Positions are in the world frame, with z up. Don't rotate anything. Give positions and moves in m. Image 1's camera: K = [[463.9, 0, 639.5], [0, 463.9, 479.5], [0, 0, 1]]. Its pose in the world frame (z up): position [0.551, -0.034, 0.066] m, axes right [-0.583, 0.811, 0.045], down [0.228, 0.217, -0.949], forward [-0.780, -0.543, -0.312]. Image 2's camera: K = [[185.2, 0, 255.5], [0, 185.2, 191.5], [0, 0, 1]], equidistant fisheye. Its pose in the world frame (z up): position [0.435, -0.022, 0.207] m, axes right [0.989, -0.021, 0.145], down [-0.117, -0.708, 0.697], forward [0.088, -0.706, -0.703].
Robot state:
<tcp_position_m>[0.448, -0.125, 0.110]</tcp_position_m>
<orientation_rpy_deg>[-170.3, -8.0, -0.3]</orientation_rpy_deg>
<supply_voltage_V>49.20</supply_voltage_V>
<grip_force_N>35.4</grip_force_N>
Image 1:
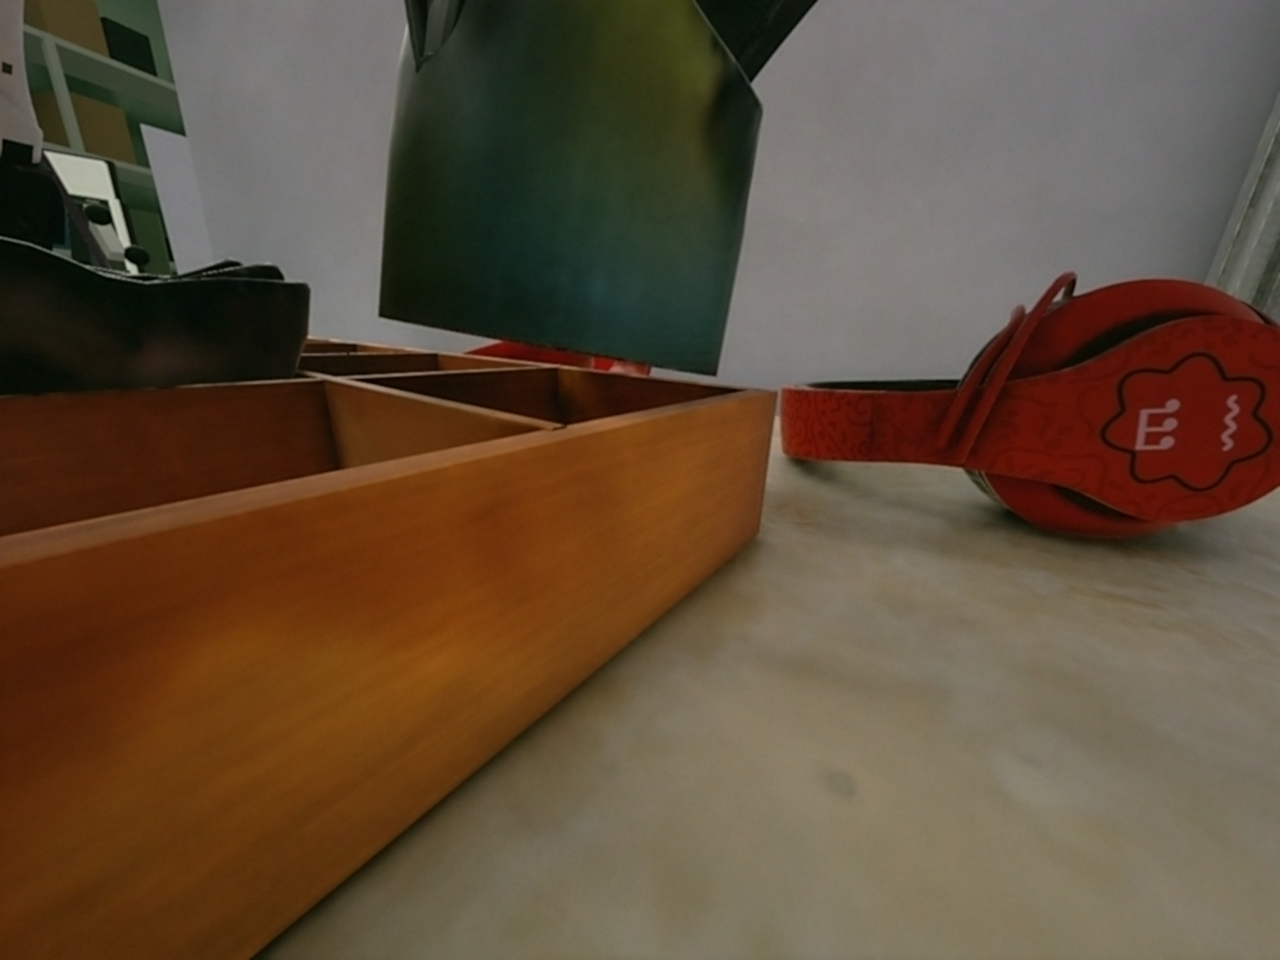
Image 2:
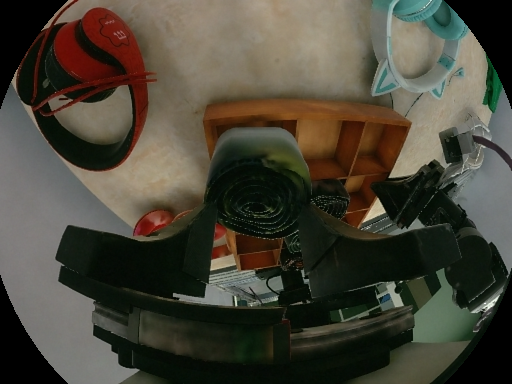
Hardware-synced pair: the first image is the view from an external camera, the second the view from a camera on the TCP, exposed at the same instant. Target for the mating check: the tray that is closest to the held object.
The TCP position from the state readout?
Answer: [0.448, -0.125, 0.110]
